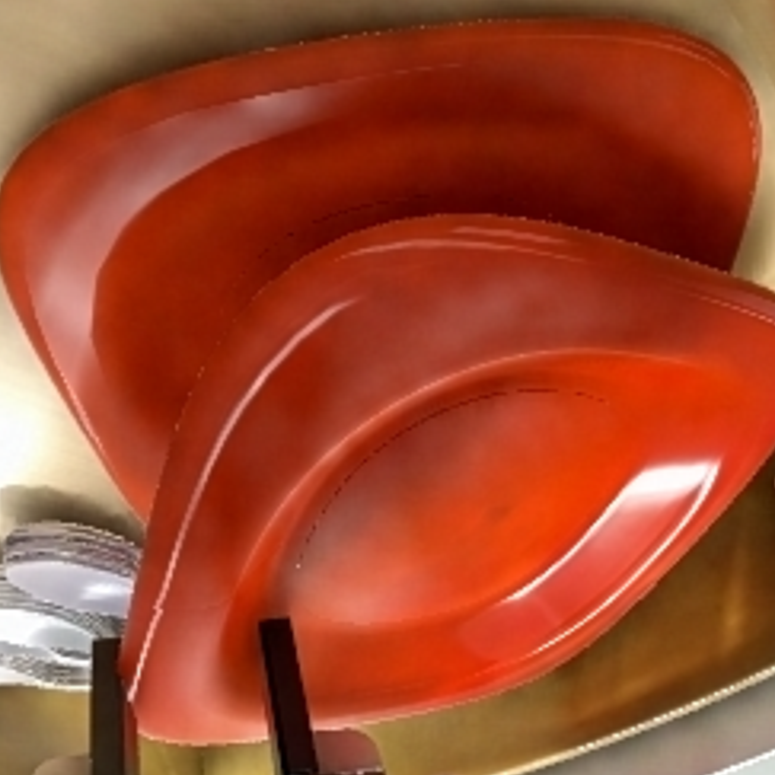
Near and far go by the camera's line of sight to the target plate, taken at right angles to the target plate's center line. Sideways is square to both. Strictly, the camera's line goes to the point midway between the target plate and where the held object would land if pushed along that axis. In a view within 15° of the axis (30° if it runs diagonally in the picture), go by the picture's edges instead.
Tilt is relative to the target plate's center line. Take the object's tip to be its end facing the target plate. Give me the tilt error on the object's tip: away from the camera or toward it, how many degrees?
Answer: Away from the camera, 2°

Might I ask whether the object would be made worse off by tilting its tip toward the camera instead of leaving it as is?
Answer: No

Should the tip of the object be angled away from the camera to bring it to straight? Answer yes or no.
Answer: no

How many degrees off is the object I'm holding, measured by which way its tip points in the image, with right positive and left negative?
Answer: -11°

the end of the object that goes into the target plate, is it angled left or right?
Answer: left

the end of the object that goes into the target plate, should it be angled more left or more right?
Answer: right

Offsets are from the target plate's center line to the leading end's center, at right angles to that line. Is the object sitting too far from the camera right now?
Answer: Yes

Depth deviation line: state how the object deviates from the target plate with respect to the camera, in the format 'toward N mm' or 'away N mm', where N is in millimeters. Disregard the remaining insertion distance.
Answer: away 17.3 mm

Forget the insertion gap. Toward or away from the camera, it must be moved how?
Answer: Toward the camera

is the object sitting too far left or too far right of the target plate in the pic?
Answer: too far right

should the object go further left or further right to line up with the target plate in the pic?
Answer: further left

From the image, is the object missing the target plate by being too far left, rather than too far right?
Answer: No
